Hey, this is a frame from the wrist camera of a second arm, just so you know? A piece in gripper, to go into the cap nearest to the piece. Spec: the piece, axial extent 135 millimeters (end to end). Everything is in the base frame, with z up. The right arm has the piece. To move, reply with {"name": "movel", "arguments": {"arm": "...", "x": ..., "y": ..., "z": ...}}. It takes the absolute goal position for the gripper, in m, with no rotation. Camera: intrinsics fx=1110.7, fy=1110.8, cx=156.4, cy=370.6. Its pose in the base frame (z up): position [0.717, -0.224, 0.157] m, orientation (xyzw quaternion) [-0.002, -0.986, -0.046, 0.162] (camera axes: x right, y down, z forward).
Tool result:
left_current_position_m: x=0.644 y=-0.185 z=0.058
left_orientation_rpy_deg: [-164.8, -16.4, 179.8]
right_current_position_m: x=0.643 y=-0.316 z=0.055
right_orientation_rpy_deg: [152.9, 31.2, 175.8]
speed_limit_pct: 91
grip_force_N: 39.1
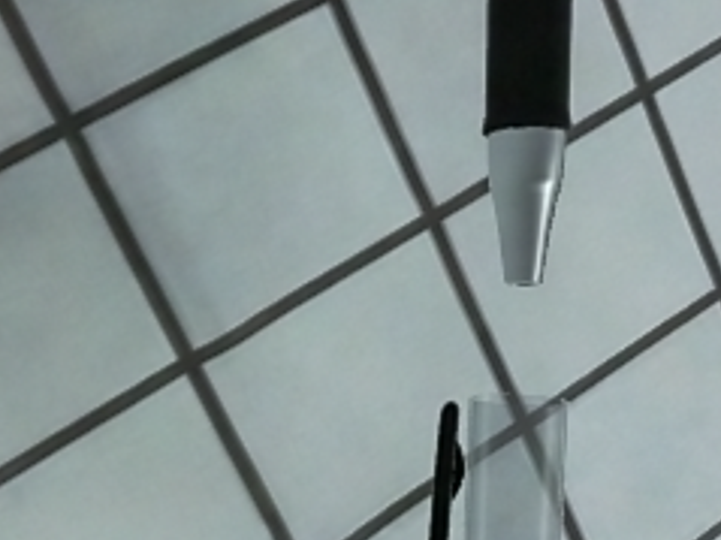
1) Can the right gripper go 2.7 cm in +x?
{"name": "movel", "arguments": {"arm": "right", "x": 0.670, "y": -0.316, "z": 0.055}}
